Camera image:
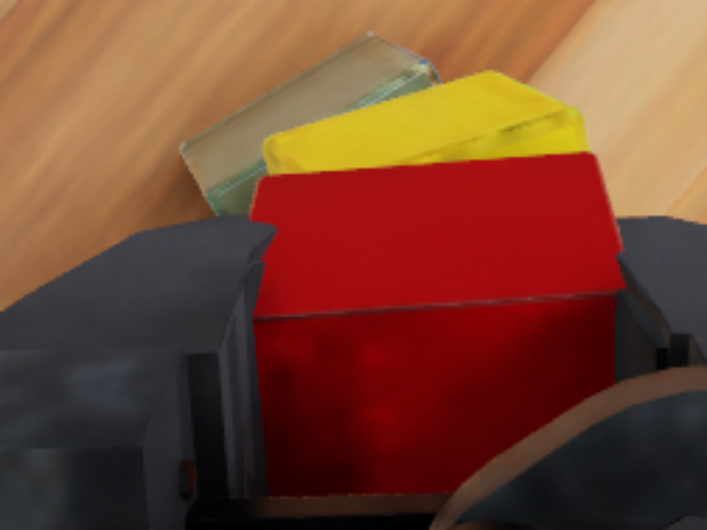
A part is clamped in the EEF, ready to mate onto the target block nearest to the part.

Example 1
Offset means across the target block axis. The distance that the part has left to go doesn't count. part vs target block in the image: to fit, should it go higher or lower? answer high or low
low
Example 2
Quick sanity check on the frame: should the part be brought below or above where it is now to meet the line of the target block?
Below
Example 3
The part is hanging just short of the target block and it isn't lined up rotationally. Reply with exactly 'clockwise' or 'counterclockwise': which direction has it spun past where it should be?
clockwise
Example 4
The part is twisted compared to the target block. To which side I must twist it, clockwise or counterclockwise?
Counterclockwise
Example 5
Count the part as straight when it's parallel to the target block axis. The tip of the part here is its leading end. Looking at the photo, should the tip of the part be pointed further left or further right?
It should be pointed further left.
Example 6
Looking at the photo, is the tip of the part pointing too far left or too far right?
It's pointing too far right.
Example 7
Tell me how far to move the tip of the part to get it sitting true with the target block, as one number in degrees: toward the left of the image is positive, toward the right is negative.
15°
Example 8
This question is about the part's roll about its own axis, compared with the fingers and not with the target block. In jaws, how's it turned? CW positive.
-3°
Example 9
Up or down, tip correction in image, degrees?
Down 9°
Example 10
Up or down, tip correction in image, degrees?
Down 9°
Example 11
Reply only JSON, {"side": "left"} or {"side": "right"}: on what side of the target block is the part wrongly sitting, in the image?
{"side": "left"}
